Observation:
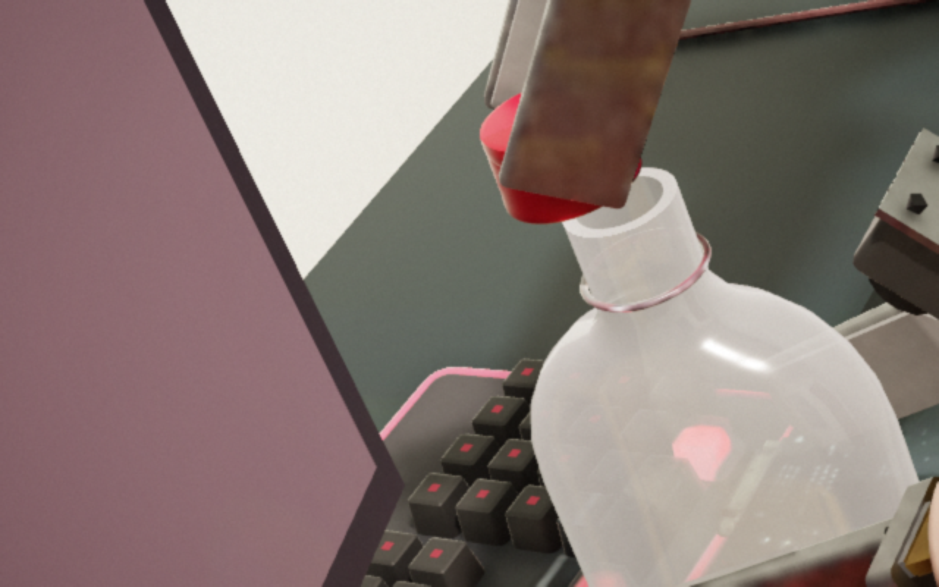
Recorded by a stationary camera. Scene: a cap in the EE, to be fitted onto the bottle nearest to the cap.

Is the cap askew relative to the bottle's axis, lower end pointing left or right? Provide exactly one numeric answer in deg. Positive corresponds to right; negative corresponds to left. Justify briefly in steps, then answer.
Lower end at (573, 183)
10 mm back along its center line: (558, 143)
If it were straight, that would be at (557, 143)
The difference has a component of 0.8 px right
At about 4.8 px/mm, that's 0.8 / 4.8 = 0.2 mm
Its upper end leans asin(0.2 / 10) = 1° that way, so its lower end points left
Answer: -1
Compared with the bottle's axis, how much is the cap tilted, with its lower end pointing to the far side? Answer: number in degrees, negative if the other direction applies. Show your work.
If it were straight, the cap would be seen about 62° from end-on
It's seen about 63° from end-on
Its upper end leans 63 - 62 = 1° to the far side, so its lower end points to the near side
Answer: -1
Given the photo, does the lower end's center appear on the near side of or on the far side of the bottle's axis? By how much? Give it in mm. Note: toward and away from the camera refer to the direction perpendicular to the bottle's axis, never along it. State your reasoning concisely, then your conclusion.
Lower end at (573, 183), bottle at (619, 202)
Gap along the axis ≈ 2.2 mm
Pushed straight on, it lands at (576, 191)
Its miss has a component of 25.3 px to the far side
Scale that way ≈ 2.29 px/mm
Offset = 25.3 / 2.29 = 11.0 mm
Answer: 11.0 mm to the far side
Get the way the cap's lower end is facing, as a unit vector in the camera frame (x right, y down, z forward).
[0.34, 0.81, 0.48]
